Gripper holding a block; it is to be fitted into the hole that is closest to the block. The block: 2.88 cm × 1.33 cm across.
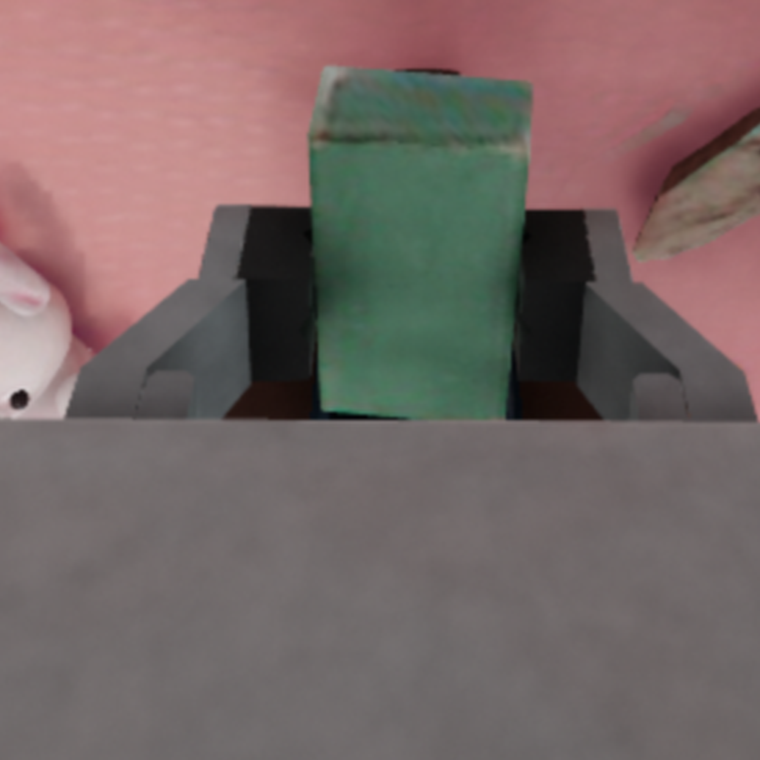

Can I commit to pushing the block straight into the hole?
Not yet. Roll the block 5° counterclockwise, as seen from its back end. Then guide it straight in.
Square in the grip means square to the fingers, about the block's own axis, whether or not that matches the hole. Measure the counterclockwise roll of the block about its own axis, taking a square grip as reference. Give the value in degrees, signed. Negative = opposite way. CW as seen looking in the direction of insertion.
-5
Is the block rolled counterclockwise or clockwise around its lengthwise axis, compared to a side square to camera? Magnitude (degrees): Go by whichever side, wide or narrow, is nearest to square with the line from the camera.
clockwise, 5°
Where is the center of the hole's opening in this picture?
(417,393)
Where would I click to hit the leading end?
(416,382)
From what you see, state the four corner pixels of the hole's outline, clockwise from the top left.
(325,351), (510,352), (514,437), (317,436)
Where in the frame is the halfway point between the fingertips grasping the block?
(417,236)
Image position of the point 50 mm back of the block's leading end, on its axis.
(421,168)
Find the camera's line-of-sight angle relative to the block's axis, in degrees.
33°
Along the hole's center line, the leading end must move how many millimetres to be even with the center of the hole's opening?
3 mm
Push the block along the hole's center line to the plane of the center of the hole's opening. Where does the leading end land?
(416,393)
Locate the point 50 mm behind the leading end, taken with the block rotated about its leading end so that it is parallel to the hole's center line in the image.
(416,163)
